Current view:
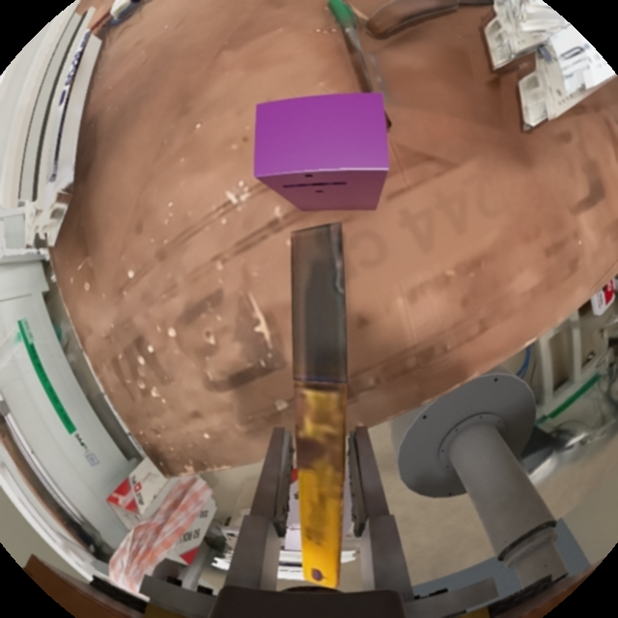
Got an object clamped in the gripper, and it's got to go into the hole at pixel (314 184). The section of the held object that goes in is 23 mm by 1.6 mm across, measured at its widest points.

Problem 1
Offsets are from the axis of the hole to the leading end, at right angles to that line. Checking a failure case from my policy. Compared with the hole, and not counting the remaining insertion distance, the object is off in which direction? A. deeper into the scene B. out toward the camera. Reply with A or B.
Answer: A
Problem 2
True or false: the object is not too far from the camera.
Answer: False
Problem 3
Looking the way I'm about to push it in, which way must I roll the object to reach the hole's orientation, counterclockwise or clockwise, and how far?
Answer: Clockwise, 15.9°.
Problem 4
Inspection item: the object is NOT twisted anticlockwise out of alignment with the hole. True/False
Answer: False
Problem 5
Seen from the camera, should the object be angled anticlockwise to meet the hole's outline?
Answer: No
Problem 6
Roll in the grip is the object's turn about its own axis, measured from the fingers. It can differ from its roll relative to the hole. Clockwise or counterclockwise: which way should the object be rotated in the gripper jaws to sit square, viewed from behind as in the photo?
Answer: Clockwise
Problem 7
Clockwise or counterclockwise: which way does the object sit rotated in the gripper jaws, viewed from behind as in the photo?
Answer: Counterclockwise
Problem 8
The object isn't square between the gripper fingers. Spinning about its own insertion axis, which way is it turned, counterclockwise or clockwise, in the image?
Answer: counterclockwise
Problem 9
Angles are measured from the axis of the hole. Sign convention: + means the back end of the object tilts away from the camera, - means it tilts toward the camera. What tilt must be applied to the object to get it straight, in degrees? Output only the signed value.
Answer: +16.0
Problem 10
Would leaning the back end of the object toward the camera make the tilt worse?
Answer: Yes
